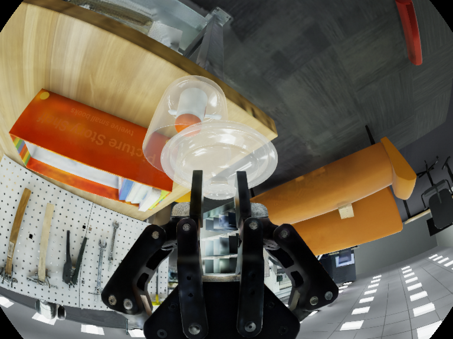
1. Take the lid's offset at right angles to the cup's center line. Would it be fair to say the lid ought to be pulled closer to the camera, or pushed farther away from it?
pushed

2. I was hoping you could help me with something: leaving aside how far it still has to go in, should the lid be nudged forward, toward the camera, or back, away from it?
back

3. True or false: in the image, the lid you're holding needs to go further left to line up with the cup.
True

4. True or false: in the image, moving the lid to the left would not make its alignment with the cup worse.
True

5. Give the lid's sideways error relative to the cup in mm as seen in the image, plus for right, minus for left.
+30.0 mm
